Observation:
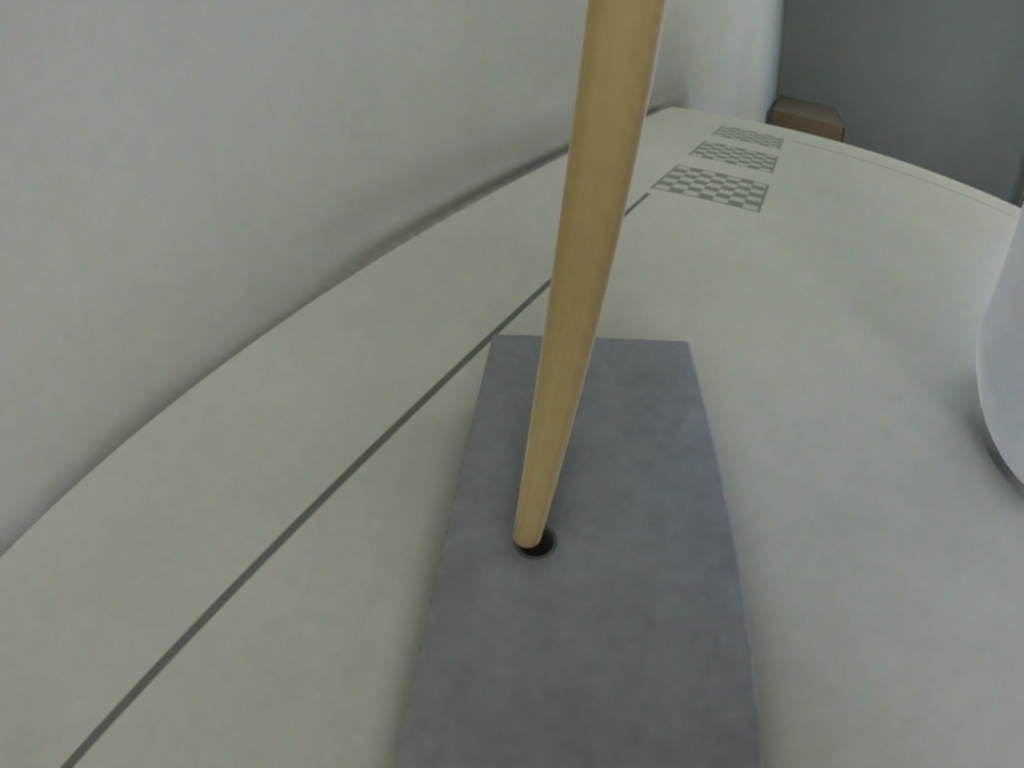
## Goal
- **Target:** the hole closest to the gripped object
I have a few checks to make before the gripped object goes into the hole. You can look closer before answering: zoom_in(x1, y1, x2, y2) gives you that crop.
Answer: zoom_in(460, 450, 600, 590)
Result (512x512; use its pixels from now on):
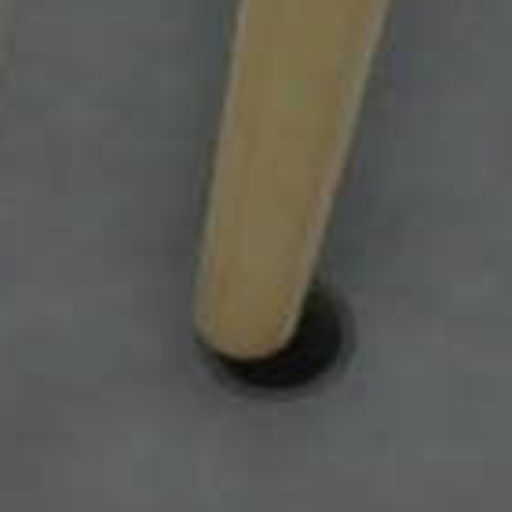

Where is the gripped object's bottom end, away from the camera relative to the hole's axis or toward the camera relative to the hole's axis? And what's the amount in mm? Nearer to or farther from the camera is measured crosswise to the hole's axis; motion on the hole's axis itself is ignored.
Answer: 0.4 mm toward

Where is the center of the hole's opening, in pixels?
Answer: (276, 333)

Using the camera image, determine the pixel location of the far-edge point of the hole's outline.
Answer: (275, 279)

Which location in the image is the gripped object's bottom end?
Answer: (244, 317)

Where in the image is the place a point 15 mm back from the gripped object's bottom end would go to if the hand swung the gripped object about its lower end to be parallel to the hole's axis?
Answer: (237, 126)

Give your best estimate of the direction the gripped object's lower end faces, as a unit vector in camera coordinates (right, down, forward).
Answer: [-0.07, 0.66, 0.74]

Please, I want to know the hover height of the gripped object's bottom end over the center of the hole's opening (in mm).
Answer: 2.1

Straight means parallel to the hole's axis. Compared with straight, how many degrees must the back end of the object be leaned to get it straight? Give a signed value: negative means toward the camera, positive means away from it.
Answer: +8.4°

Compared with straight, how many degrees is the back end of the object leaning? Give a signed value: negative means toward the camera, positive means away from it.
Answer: -8.4°

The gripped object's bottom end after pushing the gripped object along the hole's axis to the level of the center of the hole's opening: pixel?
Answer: (245, 340)

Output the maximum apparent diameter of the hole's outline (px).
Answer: 133

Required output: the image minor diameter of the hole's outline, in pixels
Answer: 110

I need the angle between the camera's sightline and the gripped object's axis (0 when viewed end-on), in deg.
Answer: 25.1

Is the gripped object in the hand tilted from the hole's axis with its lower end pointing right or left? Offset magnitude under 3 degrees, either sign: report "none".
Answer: left

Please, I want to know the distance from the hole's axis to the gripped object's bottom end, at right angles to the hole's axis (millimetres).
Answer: 1.6

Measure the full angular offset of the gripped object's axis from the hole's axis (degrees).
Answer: 10.4
